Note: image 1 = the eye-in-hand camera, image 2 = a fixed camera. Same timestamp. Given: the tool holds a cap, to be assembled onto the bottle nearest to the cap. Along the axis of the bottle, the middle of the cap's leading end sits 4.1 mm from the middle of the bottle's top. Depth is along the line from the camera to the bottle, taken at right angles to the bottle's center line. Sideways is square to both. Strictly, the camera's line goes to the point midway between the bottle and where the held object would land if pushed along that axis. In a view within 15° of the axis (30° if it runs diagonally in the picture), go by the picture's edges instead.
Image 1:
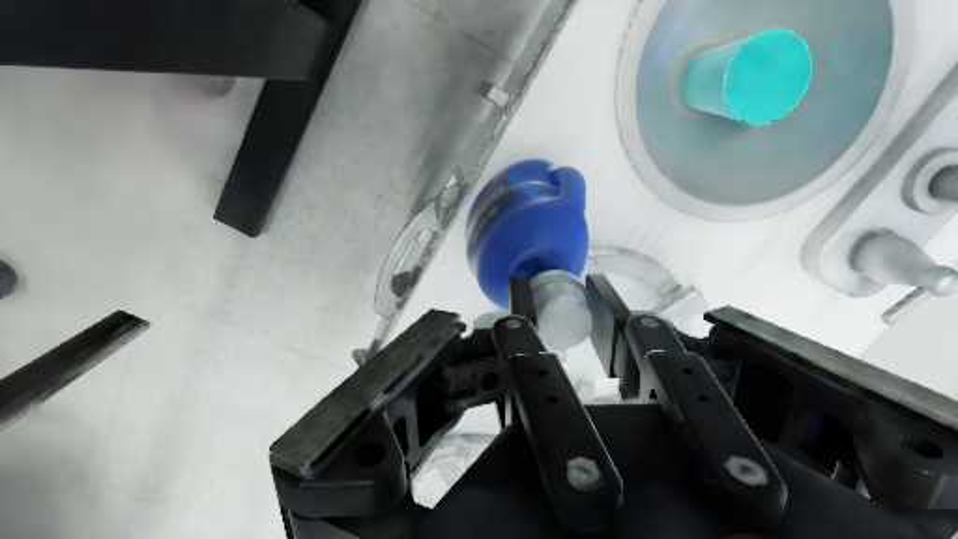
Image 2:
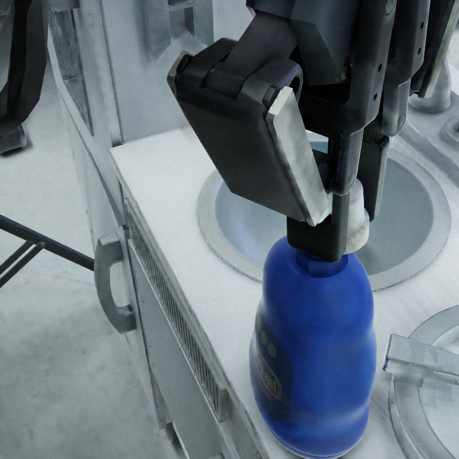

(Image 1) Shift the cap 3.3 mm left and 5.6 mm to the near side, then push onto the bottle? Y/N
No. Swing the cap's tail end 4° to the far side, pivoting on its leading end. Then make that move, and guide it straight on.
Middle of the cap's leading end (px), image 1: (554, 298)
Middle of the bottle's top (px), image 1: (539, 285)
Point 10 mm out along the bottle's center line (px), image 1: (543, 296)
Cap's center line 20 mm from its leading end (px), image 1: (563, 320)
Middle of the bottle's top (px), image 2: (320, 245)
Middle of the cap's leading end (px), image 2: (336, 234)
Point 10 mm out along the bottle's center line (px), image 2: (321, 226)
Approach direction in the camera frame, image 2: [0.03, 0.74, 0.67]
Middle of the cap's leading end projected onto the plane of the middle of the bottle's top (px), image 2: (335, 241)
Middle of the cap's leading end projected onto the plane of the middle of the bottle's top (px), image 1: (552, 294)
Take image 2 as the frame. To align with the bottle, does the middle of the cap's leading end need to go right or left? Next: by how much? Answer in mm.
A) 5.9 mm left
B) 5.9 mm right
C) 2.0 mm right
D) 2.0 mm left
A
